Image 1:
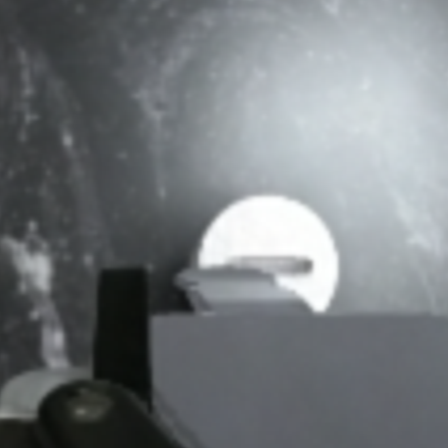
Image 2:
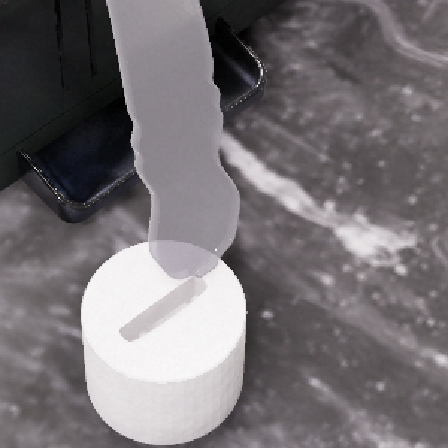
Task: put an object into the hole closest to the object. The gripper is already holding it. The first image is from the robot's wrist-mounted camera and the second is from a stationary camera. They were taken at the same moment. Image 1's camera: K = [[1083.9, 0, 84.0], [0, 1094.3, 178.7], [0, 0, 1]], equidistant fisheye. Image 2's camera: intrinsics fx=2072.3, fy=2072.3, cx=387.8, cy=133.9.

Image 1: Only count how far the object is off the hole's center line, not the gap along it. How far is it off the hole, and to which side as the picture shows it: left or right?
14.8 mm to the left

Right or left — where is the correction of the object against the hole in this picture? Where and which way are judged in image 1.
Right

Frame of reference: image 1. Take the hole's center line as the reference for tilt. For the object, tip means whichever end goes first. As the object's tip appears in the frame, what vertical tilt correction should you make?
Tip tilted down

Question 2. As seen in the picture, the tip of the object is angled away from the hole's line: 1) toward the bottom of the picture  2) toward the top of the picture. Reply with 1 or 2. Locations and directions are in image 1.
2

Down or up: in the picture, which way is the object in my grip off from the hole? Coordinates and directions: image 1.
down

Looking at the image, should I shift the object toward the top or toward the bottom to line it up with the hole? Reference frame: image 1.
Shift it toward the top of the image.

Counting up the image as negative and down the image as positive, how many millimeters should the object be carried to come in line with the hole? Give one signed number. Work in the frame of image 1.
-1.2 mm
